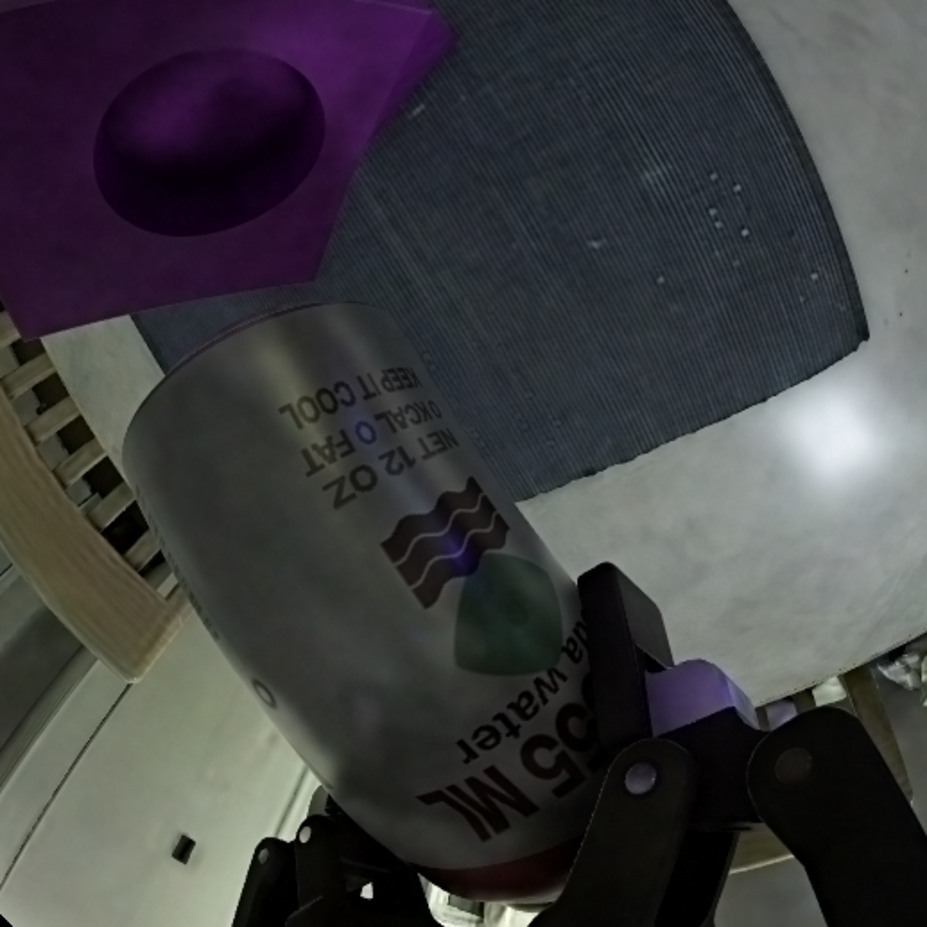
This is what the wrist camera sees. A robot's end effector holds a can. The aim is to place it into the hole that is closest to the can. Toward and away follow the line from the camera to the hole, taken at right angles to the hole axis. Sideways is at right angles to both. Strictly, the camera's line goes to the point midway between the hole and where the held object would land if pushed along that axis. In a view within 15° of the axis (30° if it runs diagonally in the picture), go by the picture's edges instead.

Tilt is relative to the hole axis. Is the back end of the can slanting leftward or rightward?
It slants rightward.
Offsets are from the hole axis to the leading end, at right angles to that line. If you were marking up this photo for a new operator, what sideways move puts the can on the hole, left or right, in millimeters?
Left, 0.9 mm
